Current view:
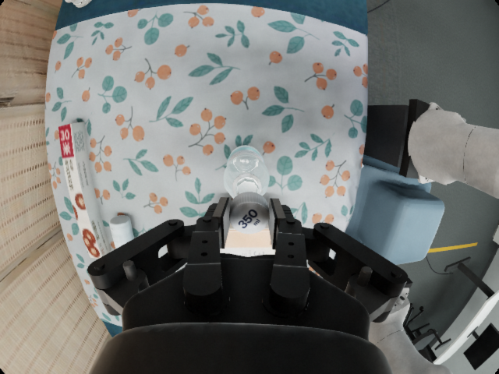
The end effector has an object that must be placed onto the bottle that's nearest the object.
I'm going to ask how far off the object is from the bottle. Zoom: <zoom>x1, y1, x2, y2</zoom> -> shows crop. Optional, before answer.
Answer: <zoom>190, 140, 290, 240</zoom>
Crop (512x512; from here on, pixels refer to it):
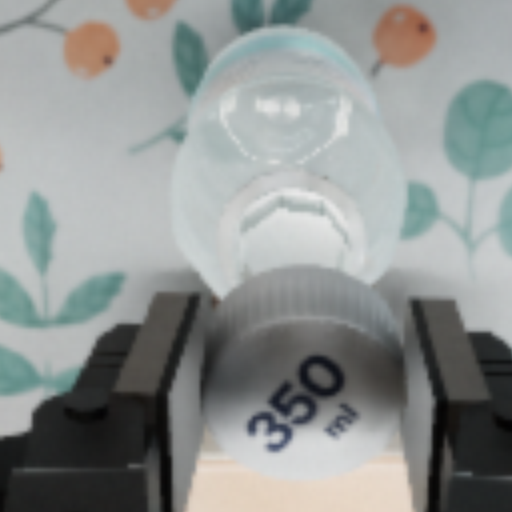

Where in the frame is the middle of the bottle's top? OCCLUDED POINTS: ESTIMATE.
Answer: (293, 265)

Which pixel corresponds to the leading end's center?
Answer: (301, 348)

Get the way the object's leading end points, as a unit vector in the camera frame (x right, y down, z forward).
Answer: [-0.04, -0.48, 0.88]

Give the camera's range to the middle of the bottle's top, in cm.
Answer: 22.0 cm

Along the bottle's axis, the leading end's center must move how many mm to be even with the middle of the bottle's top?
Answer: 56.8 mm

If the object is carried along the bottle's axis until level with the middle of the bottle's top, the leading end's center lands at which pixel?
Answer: (292, 232)

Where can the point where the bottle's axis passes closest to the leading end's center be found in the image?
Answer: (301, 391)

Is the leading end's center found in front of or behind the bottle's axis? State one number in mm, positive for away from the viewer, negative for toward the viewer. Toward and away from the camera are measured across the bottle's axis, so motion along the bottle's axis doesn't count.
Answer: -7.2

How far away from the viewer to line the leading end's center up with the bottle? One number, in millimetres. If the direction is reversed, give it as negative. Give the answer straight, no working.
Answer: 7.2

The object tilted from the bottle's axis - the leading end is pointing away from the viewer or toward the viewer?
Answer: toward
